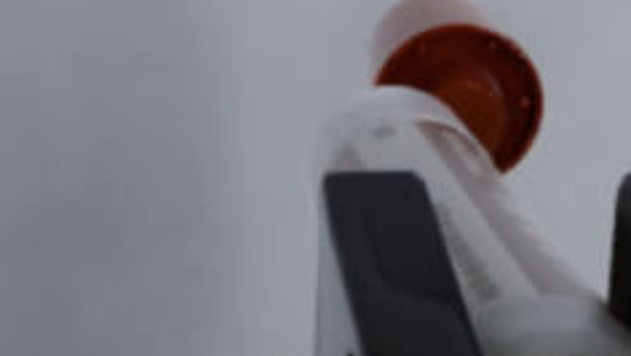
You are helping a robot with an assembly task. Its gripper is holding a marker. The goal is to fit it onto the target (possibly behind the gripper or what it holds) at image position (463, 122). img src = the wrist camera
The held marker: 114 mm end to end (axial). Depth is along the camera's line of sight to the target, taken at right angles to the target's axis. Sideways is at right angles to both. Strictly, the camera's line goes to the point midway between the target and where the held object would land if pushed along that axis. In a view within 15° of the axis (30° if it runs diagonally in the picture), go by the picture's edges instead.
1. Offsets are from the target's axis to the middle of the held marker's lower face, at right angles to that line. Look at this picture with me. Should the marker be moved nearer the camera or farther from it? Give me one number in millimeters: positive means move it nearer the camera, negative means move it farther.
+1.2 mm

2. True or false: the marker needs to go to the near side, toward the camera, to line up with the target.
True

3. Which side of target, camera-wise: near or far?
Far.

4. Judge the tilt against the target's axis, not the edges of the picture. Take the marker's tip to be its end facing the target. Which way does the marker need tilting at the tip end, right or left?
Right

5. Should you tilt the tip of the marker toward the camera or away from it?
toward

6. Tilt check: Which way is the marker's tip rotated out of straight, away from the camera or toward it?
The tip is rotated 4° away from the camera.

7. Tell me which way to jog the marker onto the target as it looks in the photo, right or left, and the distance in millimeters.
Right, 8.9 millimeters

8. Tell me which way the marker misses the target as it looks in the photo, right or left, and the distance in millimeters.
Left, 8.9 millimeters

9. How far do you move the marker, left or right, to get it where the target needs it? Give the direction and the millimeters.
8.9 mm right
